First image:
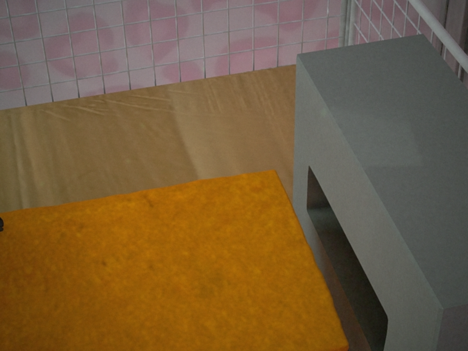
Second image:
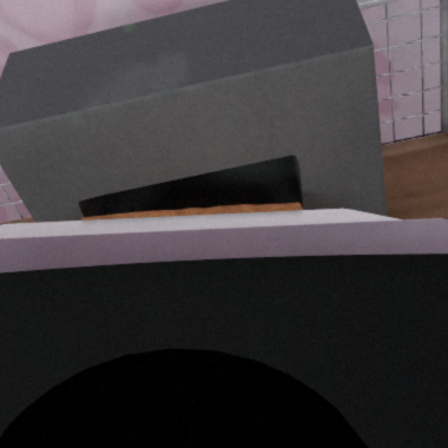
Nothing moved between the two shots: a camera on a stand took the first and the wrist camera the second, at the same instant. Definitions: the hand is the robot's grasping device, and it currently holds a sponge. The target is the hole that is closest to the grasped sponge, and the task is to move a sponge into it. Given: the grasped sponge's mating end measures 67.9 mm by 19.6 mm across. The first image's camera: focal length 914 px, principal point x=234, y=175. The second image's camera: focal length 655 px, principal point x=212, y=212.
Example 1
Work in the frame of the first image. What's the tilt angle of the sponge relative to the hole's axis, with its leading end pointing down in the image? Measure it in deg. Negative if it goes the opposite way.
1
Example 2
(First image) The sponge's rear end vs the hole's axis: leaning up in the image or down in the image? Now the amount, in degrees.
1° up
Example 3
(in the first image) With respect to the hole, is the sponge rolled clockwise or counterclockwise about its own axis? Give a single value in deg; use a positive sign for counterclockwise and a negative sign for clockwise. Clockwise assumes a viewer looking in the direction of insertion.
-12
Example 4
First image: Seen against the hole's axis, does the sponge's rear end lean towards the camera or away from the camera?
towards
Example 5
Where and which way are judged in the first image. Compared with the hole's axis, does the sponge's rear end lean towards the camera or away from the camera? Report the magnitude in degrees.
4° towards
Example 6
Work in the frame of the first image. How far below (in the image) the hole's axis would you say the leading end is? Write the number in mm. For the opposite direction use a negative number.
0
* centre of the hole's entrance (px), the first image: x=342, y=259
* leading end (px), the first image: x=310, y=265
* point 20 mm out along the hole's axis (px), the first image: x=281, y=272
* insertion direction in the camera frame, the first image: [0.97, -0.18, 0.18]
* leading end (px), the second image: x=191, y=226
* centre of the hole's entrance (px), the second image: x=192, y=204
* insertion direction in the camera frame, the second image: [-0.03, -0.70, 0.72]
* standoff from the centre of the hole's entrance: 10 mm
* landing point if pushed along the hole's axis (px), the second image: x=191, y=203
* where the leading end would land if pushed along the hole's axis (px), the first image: x=342, y=258
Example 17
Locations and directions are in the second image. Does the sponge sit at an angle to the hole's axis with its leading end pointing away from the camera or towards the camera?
away
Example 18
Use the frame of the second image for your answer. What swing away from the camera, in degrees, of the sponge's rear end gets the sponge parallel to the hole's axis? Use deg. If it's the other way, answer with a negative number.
4
